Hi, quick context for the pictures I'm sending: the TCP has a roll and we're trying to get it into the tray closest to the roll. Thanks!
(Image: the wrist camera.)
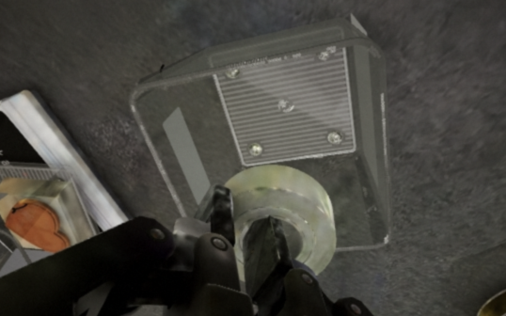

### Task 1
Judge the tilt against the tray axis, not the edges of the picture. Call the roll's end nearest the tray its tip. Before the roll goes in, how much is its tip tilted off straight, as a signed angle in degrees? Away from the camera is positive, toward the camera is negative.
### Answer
+5°

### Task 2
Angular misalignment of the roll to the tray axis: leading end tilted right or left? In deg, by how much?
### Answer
Left, 3°

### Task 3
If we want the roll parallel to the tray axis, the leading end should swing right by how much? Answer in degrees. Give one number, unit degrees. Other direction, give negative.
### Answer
3

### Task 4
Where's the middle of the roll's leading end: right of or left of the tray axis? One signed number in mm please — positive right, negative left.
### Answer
3.8

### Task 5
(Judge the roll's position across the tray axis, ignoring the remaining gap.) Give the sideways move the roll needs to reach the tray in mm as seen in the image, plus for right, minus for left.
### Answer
-3.8 mm

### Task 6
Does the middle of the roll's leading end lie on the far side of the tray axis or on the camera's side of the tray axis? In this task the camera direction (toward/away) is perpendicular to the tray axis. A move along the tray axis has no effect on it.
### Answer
Far side

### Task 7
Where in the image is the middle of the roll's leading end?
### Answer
(272, 215)

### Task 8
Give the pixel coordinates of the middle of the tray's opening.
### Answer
(271, 176)

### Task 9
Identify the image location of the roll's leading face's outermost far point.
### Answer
(264, 259)

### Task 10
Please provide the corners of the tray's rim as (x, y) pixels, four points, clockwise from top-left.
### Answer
(129, 92), (376, 40), (389, 244), (207, 258)

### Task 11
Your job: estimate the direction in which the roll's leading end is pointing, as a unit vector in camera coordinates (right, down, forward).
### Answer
[0.08, -0.59, 0.81]

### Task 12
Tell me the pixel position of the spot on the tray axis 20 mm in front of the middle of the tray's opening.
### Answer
(265, 204)

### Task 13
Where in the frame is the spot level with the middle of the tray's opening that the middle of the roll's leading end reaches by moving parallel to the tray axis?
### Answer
(274, 205)

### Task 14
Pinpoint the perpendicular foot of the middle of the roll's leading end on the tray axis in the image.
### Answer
(269, 186)
